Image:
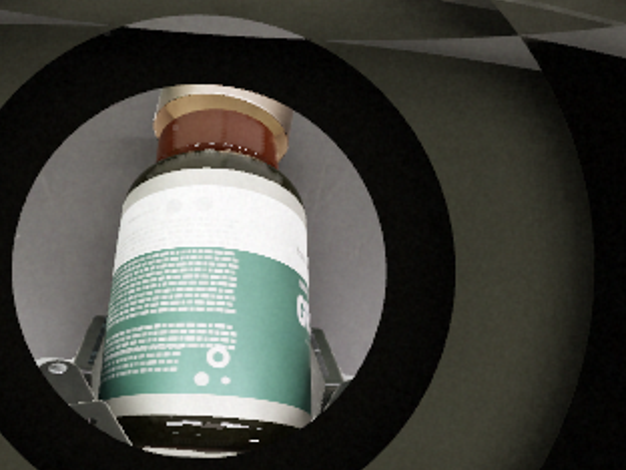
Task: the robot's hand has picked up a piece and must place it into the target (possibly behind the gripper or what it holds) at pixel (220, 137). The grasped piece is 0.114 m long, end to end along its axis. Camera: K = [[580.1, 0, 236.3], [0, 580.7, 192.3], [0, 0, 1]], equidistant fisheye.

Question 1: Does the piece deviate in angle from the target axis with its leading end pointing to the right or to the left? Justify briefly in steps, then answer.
Leading end at [217, 149]
50 mm back along its center line: [211, 268]
If it were straight, that would be at [193, 270]
The difference has a component of 16.8 px to the right
At about 3.0 px/mm, that's 16.8 / 3.0 = 5.6 mm
Its back end leans asin(5.6 / 50) = 6° that way, so its leading end points to the left
Answer: left

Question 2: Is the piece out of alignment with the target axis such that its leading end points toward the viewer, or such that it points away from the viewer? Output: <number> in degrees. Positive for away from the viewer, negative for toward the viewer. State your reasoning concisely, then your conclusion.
Leading end at [217, 149]
50 mm back along its center line: [211, 268]
If it were straight, that would be at [193, 270]
The difference has a component of 4.4 px toward the viewer
At about 1.12 px/mm, that's 4.4 / 1.12 = 3.9 mm
Its back end leans asin(3.9 / 50) = 4° that way, so its leading end points away from the viewer
Answer: 4
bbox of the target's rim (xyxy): [155, 93, 287, 174]
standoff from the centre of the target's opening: 5.8 mm
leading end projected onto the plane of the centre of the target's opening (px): [220, 137]
